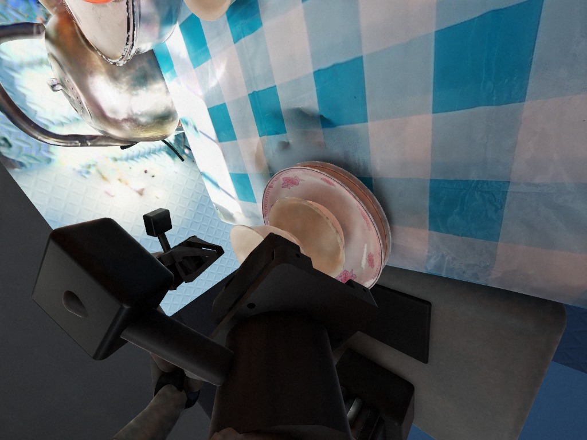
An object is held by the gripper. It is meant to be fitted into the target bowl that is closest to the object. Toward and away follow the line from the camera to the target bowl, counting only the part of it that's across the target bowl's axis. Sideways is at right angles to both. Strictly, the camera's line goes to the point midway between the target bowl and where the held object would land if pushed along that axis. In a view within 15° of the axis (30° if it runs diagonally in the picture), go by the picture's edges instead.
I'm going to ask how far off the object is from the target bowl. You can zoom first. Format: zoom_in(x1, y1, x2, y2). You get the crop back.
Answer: zoom_in(240, 170, 390, 320)
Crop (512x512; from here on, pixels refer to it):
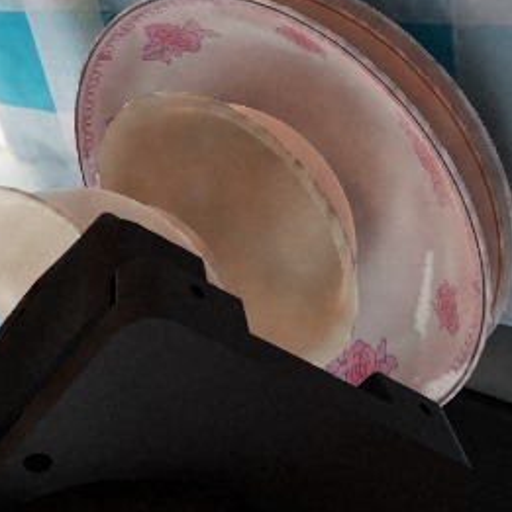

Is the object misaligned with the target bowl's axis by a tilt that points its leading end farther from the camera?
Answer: no

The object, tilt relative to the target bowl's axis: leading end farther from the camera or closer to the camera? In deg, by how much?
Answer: 5 degrees closer

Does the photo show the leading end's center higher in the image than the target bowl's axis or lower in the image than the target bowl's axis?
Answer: higher
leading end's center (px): (176, 265)
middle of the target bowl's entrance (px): (214, 239)
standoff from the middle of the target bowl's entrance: 19.2 mm
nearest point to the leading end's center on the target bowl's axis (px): (179, 268)
